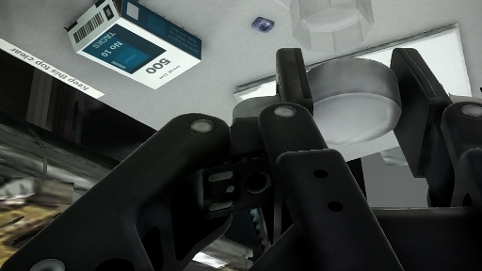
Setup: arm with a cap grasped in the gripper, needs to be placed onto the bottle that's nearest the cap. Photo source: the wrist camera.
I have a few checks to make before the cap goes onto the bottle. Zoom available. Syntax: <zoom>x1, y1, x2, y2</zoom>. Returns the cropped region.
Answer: <zoom>220, 0, 420, 200</zoom>
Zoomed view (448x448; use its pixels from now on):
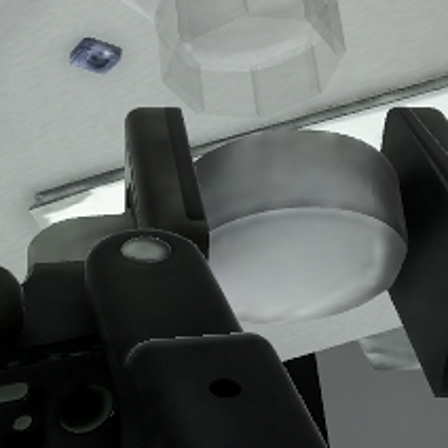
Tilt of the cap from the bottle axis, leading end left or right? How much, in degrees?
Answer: 0.9° right
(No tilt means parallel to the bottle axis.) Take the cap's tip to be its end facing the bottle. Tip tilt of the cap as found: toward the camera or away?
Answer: As found, the tip is tilted 2.1° away from the camera.
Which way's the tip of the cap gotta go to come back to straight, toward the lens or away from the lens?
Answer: Toward
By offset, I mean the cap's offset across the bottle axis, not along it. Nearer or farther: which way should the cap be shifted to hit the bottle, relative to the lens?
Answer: Nearer
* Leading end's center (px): [281, 193]
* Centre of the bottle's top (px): [252, 66]
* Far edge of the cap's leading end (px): [288, 251]
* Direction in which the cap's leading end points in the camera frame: [0.00, -0.87, 0.49]
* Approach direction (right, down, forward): [-0.03, -0.89, 0.46]
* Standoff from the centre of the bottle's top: 17 mm
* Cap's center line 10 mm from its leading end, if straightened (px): [290, 260]
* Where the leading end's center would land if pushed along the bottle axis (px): [267, 90]
